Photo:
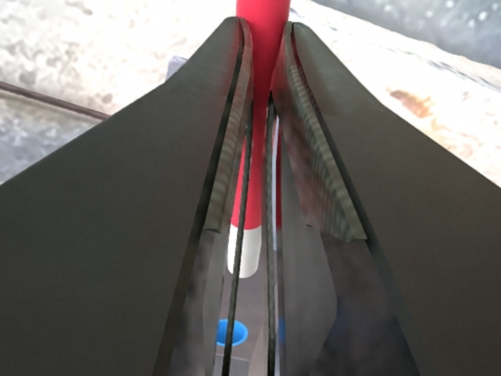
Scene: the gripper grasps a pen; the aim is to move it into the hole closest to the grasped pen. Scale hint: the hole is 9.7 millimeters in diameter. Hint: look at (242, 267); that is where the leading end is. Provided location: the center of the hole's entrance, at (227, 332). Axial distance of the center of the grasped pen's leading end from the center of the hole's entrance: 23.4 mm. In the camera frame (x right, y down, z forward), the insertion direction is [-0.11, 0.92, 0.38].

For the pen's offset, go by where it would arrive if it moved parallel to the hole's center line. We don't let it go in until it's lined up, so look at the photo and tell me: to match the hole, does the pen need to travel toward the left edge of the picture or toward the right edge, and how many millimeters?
Toward the left edge, 2.6 mm
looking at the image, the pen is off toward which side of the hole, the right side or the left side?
the right side
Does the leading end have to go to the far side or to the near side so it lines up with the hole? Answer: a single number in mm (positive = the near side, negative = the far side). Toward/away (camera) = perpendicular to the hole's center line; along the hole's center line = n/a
-2.6
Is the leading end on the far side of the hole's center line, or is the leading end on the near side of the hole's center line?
near side
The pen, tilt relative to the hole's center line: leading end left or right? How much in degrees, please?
right, 1 degree
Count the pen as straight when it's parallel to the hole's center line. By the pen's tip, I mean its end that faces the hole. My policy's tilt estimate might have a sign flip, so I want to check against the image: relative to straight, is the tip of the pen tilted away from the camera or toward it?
The tip is tilted away from the camera.
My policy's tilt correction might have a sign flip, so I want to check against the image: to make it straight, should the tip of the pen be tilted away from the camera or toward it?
The tip should be tilted toward the camera.
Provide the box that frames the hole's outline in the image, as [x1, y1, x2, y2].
[209, 321, 244, 344]
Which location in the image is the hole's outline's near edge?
(226, 344)
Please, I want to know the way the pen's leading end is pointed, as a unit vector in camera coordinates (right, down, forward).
[-0.11, 0.72, 0.68]
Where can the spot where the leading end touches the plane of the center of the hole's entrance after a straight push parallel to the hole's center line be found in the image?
(236, 339)
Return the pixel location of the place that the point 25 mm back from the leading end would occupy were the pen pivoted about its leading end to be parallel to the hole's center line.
(250, 179)
